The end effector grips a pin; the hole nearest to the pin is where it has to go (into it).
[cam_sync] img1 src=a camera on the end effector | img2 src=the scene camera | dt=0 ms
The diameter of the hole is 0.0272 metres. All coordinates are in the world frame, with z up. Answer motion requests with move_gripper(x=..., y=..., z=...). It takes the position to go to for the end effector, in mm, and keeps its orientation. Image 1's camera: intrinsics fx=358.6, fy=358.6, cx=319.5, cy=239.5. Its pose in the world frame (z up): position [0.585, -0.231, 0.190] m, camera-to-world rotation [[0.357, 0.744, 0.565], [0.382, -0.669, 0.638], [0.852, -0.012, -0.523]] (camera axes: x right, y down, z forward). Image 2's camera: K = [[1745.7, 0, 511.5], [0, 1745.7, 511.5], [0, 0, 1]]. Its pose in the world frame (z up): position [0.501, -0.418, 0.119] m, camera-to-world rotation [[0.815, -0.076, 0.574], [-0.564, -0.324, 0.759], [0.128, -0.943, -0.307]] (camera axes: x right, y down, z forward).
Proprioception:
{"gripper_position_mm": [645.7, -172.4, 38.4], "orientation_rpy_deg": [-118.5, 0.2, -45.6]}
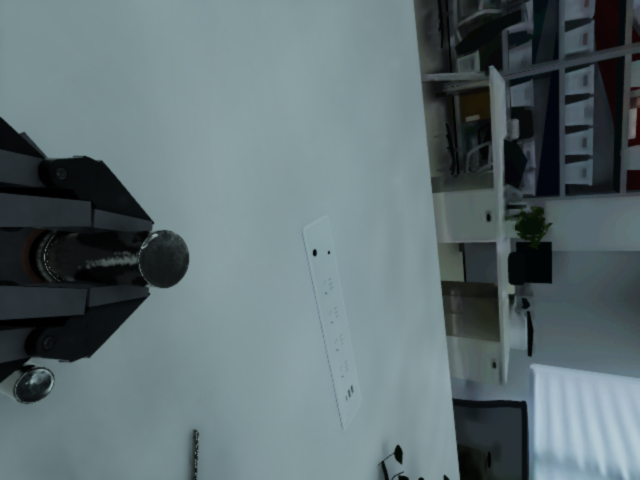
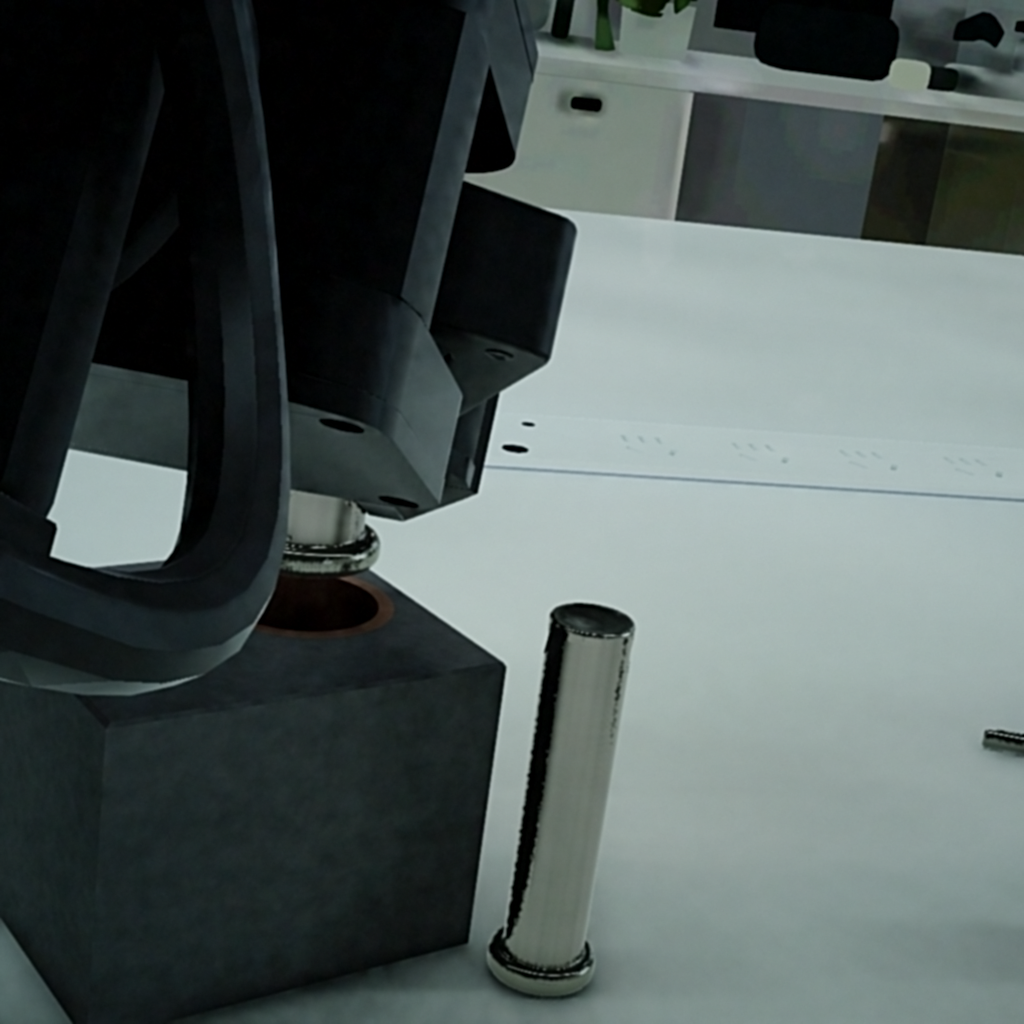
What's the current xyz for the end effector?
[645.7, -172.4, 38.4]

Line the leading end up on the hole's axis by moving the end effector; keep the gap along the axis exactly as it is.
move_gripper(x=647.0, y=-170.6, z=38.4)

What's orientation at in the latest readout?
[-118.5, 0.2, -45.6]
